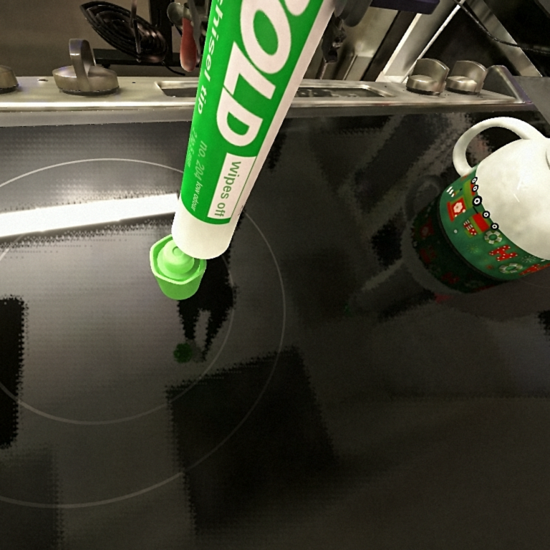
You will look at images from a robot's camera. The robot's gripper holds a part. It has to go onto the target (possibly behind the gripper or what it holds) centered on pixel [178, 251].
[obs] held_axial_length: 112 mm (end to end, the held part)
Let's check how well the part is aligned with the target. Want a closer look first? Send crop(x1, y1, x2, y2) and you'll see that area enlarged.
crop(130, 150, 280, 300)
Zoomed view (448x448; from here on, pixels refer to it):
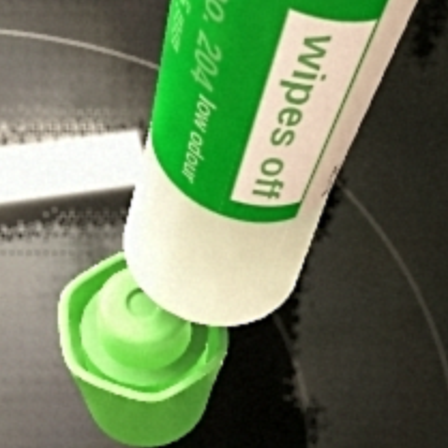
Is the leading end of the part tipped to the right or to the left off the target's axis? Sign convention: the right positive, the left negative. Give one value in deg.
-6
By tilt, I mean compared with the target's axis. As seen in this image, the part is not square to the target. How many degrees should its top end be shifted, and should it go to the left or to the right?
6 degrees, to the left
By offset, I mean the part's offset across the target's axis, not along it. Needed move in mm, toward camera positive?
5.3 mm
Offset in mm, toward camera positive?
-5.3 mm
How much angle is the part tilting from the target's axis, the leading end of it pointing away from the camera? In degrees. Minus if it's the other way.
-3
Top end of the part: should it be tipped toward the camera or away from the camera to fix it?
toward
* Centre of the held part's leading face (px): [214, 250]
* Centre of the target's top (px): [143, 302]
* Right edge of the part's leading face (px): [298, 261]
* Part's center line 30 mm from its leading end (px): [273, 59]
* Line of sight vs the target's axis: 26°
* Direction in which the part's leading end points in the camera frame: [-0.36, 0.42, 0.83]
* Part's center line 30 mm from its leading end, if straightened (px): [231, 69]
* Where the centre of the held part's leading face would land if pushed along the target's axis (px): [212, 263]
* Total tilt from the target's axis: 7°
